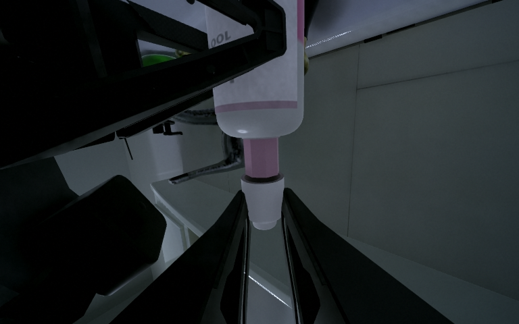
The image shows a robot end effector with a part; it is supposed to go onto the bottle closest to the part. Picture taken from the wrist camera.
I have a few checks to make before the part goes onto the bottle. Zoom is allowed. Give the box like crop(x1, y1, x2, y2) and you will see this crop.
crop(200, 150, 300, 250)
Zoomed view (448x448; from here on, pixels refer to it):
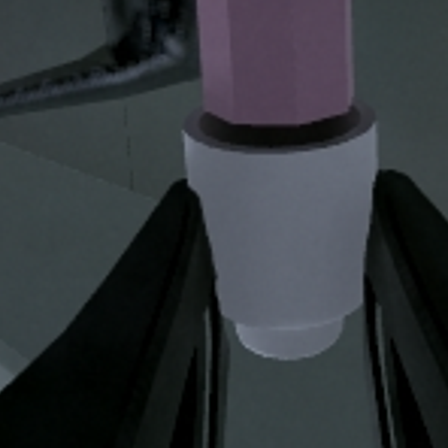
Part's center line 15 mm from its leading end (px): x=284, y=228
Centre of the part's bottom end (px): x=279, y=117

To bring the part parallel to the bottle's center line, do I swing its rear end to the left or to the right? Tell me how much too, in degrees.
0 degrees
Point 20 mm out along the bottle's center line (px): x=288, y=254

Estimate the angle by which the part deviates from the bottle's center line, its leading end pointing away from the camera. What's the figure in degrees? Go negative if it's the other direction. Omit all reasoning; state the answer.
-2

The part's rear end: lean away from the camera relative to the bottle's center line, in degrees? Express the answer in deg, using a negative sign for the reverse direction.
2
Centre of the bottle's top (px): x=280, y=103
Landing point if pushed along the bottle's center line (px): x=278, y=103
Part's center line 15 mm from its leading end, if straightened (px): x=285, y=230
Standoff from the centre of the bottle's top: 2 mm
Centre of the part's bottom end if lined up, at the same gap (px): x=281, y=117
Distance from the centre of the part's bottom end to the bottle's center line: 0 mm
